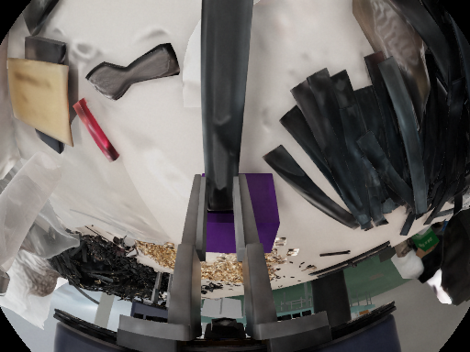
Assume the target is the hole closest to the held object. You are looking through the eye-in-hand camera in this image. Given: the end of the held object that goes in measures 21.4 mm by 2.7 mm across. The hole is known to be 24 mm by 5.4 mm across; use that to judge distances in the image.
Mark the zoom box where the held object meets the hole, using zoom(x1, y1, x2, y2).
zoom(150, 100, 270, 220)
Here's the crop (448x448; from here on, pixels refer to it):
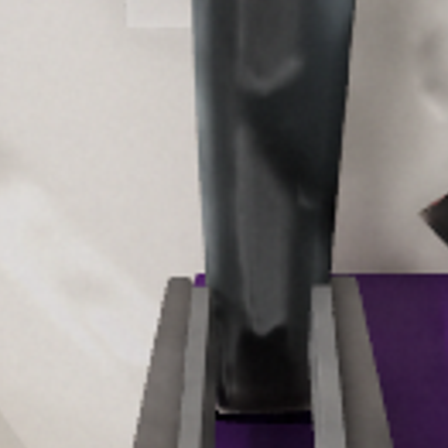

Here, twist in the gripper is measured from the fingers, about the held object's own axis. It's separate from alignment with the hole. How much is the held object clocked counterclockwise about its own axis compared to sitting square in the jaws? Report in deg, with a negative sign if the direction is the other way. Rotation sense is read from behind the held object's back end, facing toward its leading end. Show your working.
Across its leading end, its midline runs from (216, 408) to (318, 406)
Square in the fingers, that would run from (216, 407) to (318, 407)
So it's rolled about 2° counterclockwise
Answer: 2

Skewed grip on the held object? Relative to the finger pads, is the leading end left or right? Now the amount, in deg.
1 degree left

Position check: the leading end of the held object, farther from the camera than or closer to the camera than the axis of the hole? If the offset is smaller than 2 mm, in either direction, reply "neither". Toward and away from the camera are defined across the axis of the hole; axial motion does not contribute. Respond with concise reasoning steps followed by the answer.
Leading end at (267, 407), hole at (267, 413)
Gap along the axis ≈ 1.4 mm
Pushed straight in, it lands at (268, 411)
Its miss has a component of 1.8 px farther from the camera
Scale that way ≈ 3.79 px/mm
Offset = 1.8 / 3.79 = 0.5 mm
Answer: neither

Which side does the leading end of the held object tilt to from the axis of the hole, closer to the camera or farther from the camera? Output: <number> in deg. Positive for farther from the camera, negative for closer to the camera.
1
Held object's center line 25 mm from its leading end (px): (268, 325)
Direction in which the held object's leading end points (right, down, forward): [-0.06, 0.73, 0.68]
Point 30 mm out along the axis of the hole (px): (253, 311)
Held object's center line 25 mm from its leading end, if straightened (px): (256, 323)
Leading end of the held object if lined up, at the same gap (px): (266, 409)
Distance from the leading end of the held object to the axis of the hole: 0.6 mm
